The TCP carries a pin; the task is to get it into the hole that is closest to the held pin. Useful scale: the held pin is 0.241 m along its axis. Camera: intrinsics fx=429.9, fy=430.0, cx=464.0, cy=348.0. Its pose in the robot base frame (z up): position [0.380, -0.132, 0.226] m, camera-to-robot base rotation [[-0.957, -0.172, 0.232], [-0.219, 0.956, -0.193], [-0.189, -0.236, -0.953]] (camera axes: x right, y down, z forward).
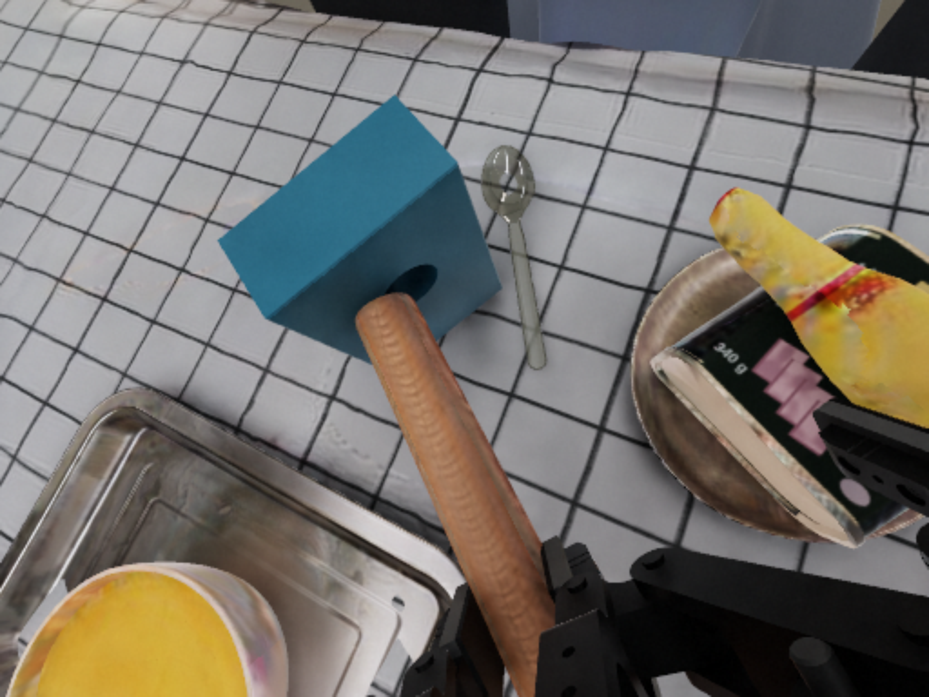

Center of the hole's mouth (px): (410, 288)
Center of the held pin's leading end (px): (383, 310)
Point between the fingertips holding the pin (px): (522, 597)
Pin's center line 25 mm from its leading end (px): (408, 362)
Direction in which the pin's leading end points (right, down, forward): [-0.44, -0.84, 0.32]
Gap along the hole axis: 2 mm
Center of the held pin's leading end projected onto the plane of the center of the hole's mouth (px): (381, 307)
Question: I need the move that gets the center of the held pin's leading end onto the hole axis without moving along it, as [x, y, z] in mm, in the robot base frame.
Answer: [-9.1, -10.7, -2.7]
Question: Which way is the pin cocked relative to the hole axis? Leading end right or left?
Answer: Right
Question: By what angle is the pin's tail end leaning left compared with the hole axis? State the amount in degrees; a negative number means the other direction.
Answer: 10
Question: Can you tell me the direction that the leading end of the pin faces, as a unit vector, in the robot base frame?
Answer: [0.64, -0.77, -0.03]
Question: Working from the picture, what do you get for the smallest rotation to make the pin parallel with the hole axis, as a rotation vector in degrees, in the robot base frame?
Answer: [-1, -1, 10]
